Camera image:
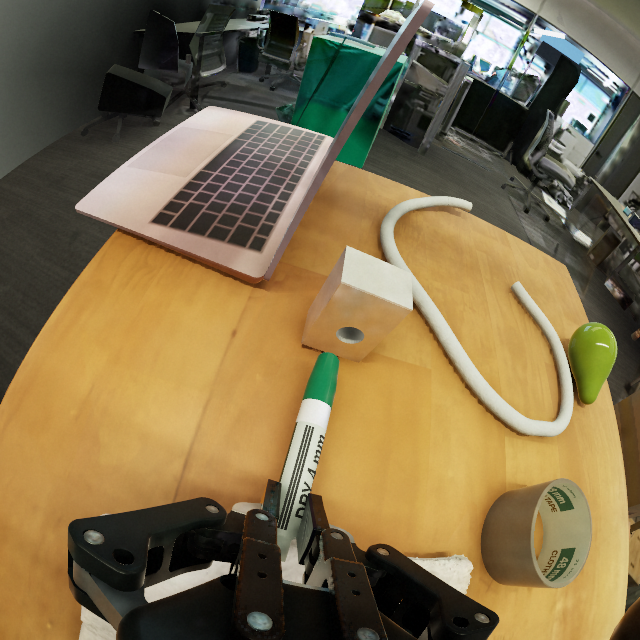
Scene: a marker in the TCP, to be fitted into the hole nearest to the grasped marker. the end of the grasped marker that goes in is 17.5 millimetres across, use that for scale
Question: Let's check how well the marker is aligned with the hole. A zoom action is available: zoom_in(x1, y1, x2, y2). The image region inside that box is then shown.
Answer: zoom_in(250, 310, 400, 460)
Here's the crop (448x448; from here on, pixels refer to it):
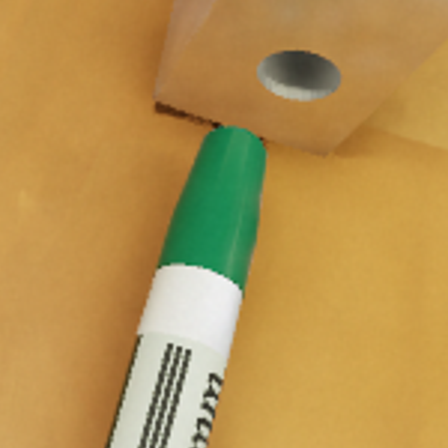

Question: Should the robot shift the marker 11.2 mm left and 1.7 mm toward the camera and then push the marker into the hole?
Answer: No. That move goes the wrong way. Tilt the marker's back end 6 degrees right, pivoting on its leading end. Move the marker 11.2 mm right and 1.7 mm toward the camera. Then slide it straight in.

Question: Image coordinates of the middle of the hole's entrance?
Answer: [299, 76]

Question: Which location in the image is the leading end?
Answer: [236, 141]

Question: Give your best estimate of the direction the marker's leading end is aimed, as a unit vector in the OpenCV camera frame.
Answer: [0.25, -0.75, 0.62]

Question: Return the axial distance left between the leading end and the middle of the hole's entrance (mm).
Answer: 17.5 mm
